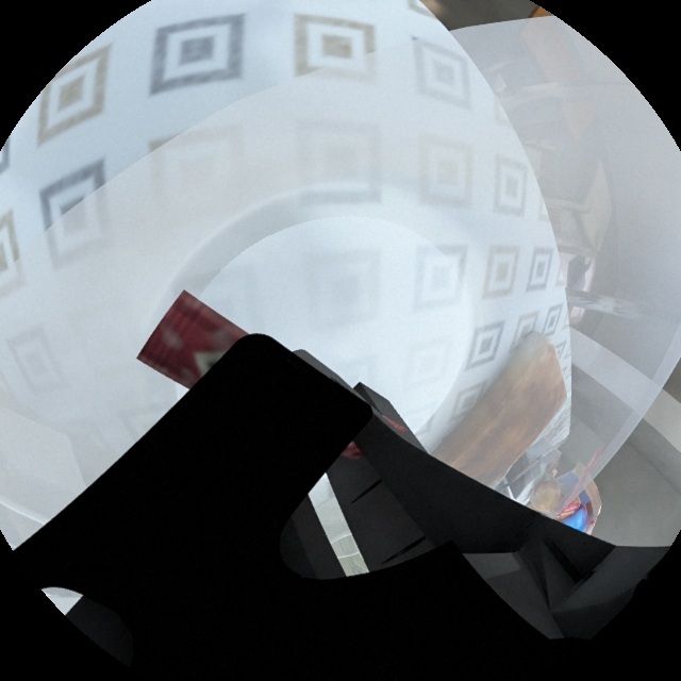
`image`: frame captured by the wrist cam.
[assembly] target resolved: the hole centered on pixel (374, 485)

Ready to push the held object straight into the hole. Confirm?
No. Move the held object 16 mm down in the image. Then push it straight in.
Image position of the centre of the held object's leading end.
(380, 445)
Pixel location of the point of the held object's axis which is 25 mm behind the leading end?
(338, 427)
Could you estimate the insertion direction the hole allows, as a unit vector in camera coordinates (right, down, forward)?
[0.66, 0.50, 0.57]
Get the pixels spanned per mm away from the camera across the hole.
2.0
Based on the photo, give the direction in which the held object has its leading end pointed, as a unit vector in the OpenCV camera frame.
[0.66, 0.51, 0.55]
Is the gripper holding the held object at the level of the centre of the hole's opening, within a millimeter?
No
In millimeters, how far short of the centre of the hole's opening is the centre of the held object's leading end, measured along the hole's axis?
5 mm
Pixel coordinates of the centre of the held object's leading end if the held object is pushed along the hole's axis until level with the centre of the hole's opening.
(386, 448)
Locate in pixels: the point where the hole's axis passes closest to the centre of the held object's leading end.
(367, 484)
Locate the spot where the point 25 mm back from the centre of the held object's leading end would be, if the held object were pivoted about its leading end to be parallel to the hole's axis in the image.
(338, 428)
